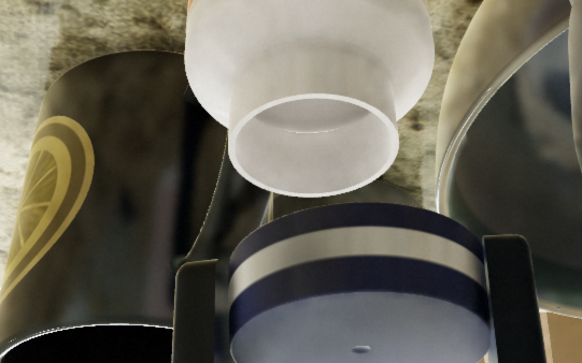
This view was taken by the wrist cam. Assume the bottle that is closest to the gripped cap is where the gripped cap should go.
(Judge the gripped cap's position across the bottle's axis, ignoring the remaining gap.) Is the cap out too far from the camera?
No
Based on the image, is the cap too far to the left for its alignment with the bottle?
No
